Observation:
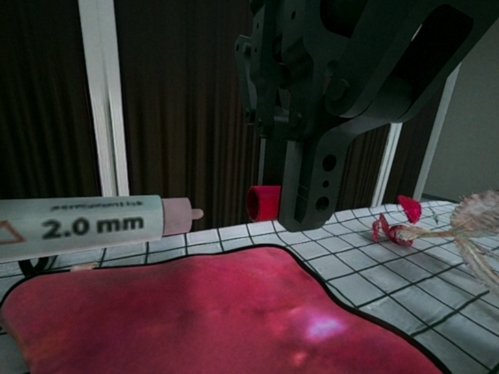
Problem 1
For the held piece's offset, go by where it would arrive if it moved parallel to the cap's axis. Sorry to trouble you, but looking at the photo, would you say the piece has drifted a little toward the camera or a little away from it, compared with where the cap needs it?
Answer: toward
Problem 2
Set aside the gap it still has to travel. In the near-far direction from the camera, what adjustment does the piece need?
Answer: Move it farther from the camera.
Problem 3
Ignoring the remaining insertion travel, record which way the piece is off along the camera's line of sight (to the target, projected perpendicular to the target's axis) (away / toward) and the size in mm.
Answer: Toward, 5.4 mm
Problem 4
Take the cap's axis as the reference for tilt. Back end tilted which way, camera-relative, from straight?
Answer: Toward the camera.
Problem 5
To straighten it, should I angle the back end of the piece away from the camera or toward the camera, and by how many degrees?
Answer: Away from the camera, 12 degrees
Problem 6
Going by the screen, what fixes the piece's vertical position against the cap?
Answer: Bring it higher
